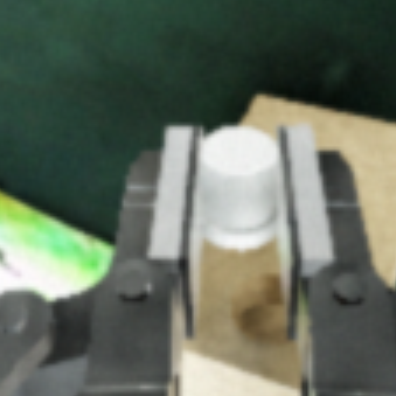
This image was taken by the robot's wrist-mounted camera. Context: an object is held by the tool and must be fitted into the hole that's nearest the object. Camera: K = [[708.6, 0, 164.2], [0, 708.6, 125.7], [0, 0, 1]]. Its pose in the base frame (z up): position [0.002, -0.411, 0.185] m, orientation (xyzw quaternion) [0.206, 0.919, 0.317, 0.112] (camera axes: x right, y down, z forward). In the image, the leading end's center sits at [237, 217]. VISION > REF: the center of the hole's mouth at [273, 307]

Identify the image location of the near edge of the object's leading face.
[235, 250]

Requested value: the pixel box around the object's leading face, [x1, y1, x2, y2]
[193, 187, 281, 250]

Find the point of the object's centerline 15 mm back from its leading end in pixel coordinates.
[238, 164]

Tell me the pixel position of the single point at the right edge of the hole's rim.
[317, 311]

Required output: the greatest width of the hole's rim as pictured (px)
88 px

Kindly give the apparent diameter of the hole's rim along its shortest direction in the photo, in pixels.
71 px

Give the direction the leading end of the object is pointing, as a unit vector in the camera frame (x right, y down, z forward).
[0.05, 0.79, 0.62]

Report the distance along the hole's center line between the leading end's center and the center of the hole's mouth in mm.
26.6 mm

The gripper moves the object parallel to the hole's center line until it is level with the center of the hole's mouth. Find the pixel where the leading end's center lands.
[236, 297]

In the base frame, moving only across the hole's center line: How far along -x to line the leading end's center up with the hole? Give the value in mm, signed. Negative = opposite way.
7.8

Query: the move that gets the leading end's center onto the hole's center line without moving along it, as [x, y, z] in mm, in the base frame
[-7.8, 3.4, 2.7]

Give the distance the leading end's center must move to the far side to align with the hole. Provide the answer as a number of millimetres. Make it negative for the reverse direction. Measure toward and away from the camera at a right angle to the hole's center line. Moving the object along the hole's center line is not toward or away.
-2.2

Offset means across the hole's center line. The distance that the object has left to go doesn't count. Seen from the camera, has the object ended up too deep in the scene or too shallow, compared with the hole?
Too deep

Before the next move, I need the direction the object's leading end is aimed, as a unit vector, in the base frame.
[0.40, 0.91, 0.01]

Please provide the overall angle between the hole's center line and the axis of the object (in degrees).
1°
